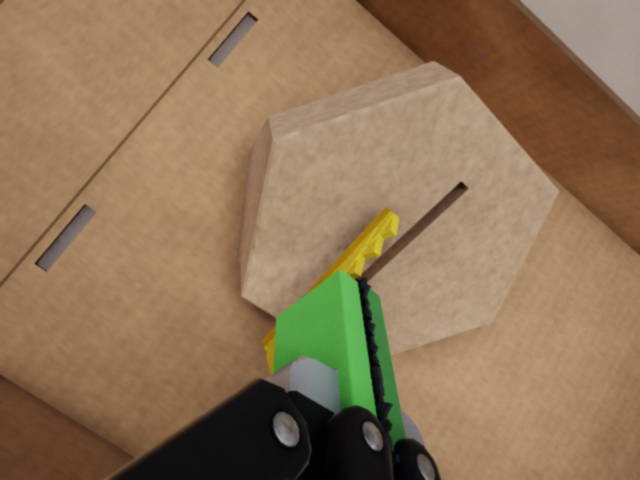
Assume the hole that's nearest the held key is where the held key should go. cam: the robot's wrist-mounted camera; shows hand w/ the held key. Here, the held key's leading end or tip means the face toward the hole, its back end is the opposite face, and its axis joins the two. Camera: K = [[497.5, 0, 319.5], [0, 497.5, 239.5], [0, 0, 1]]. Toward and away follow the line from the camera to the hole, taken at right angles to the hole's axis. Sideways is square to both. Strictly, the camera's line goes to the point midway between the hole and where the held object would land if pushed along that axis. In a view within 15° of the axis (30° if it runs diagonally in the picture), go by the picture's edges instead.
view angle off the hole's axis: 36 degrees
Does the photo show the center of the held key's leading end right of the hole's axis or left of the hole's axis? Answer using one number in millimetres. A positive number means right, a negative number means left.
-23
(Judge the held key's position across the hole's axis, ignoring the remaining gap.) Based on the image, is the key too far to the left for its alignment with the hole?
Yes
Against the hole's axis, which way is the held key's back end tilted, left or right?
right
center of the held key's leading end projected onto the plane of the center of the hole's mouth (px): x=318, y=253
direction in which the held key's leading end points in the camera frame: [-0.25, -0.39, 0.88]
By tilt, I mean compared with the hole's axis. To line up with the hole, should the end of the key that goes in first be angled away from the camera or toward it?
toward
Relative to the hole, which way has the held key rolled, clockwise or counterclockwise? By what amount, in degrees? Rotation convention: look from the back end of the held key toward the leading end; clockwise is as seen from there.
clockwise, 1 degree
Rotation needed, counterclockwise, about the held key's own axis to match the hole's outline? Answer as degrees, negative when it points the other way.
1
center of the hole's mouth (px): x=399, y=245
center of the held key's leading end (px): x=325, y=278
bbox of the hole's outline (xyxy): [336, 181, 469, 302]
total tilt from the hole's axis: 9 degrees
